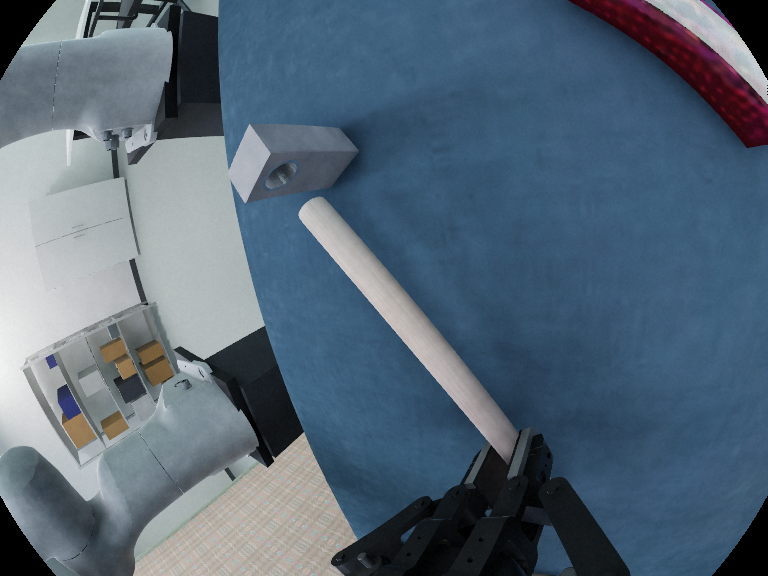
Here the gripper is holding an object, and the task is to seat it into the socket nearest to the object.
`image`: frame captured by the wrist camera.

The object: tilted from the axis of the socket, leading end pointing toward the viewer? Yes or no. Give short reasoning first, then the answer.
If it were straight, the object would be seen about 67° from end-on
It's seen about 70° from end-on
Its tail end leans 70 - 67 = 3° away from the viewer, so its leading end points toward the viewer
So: Yes

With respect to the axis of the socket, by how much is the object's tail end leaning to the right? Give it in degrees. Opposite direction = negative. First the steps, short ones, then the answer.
Leading end at (309, 205)
50 mm back along its center line: (378, 290)
If it were straight, that would be at (374, 293)
The difference has a component of 5.6 px to the right
At about 2.31 px/mm, that's 5.6 / 2.31 = 2.4 mm
Its tail end leans asin(2.4 / 50) = 3° that way, so its leading end points to the left
So: 3

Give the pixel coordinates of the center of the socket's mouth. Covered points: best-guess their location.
(281, 175)

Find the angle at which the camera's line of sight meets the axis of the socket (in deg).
59

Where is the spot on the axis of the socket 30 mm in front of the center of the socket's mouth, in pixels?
(315, 223)

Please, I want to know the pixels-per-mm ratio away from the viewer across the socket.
1.1

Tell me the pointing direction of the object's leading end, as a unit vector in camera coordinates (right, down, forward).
[-0.64, -0.77, -0.02]

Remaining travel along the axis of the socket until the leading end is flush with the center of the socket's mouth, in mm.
20.0 mm

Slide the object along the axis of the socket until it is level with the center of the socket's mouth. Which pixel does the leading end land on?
(287, 175)

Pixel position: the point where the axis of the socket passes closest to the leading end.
(303, 206)
